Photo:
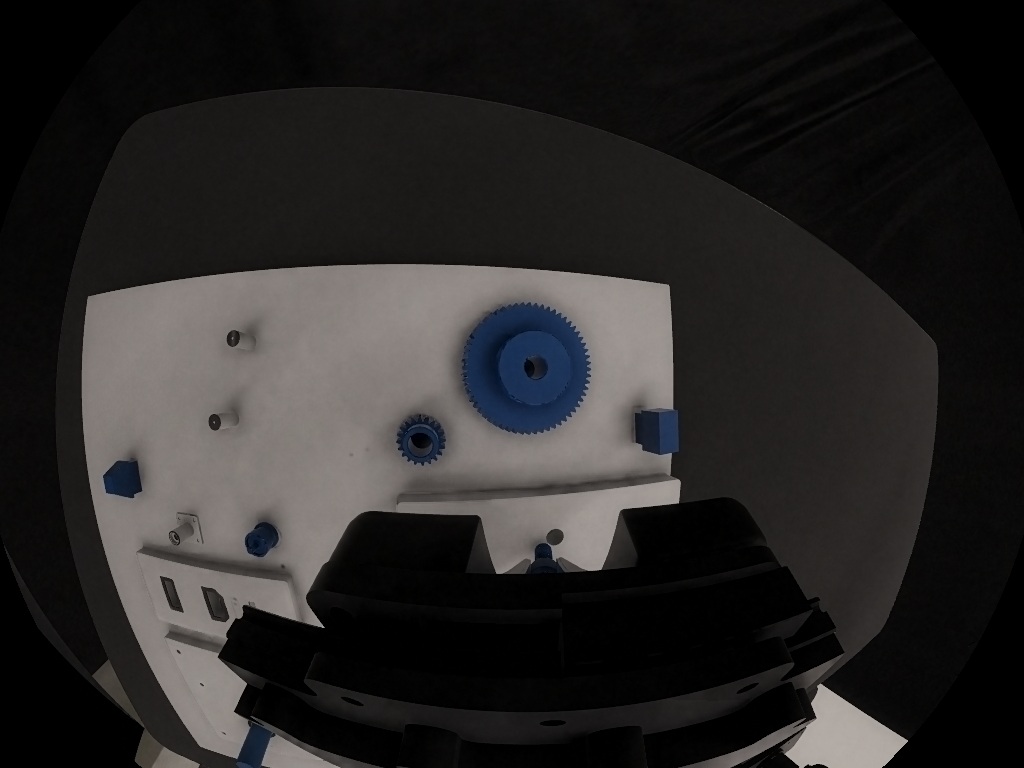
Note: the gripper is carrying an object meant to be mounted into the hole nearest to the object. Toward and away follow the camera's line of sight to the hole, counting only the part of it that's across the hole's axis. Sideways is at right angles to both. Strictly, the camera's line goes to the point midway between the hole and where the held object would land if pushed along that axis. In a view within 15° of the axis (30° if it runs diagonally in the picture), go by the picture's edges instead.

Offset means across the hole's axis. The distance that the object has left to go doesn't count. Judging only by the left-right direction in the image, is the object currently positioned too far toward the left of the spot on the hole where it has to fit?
Yes
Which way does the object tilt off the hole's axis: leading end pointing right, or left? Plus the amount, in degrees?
13° right
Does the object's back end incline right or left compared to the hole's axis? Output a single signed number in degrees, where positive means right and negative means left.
-13
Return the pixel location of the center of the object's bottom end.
[543, 550]
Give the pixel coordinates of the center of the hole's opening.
[555, 537]
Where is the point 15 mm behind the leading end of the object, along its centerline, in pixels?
[543, 564]
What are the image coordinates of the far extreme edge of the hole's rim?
[559, 543]
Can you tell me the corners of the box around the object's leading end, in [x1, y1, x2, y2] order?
[534, 542, 551, 557]
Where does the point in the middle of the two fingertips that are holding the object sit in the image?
[542, 565]
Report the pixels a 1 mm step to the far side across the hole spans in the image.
1.7
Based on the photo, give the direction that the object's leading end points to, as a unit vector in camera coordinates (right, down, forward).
[0.06, 0.00, 1.00]
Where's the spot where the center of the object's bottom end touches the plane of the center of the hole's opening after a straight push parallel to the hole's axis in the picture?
[541, 547]
